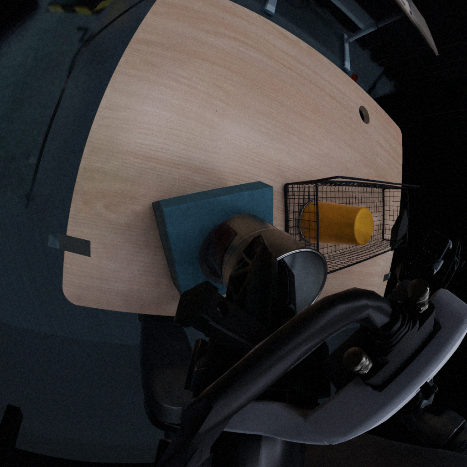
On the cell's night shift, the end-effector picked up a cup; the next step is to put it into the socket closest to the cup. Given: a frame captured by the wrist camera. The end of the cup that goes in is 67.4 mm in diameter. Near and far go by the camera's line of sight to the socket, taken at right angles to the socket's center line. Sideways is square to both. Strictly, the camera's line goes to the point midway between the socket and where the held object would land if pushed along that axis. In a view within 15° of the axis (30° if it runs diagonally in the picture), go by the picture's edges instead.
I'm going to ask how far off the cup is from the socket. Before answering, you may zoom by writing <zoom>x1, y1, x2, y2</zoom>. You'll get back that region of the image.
<zoom>160, 150, 330, 320</zoom>
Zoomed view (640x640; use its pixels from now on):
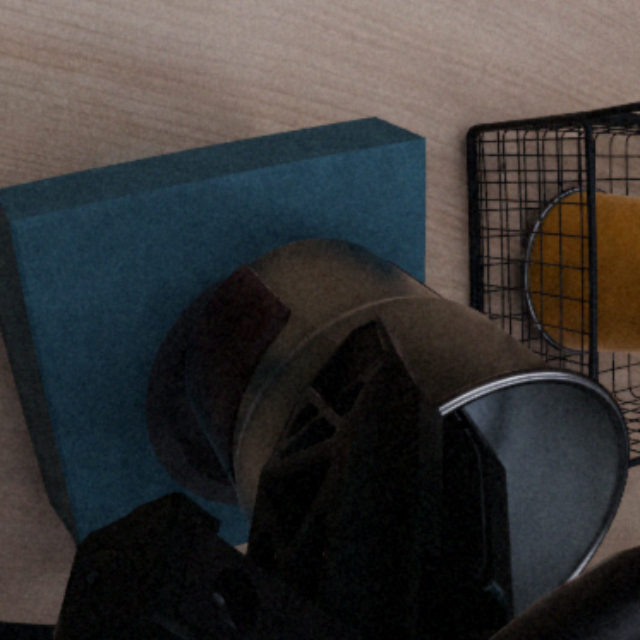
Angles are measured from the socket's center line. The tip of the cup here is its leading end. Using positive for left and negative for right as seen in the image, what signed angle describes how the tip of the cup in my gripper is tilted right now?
-2°
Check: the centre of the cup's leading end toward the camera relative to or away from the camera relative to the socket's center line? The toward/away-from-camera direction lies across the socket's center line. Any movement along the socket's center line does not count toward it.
toward
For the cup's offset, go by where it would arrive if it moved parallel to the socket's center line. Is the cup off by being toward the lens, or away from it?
Toward the lens, 21 mm.
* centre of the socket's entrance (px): [284, 386]
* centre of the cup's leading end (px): [301, 348]
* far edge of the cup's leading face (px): [361, 414]
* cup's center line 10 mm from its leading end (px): [317, 366]
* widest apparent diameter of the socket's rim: 241 px
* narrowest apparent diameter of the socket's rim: 189 px
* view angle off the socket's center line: 39 degrees
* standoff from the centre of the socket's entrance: 19 mm
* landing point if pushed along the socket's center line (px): [271, 320]
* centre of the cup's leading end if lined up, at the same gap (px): [312, 418]
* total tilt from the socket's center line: 2 degrees
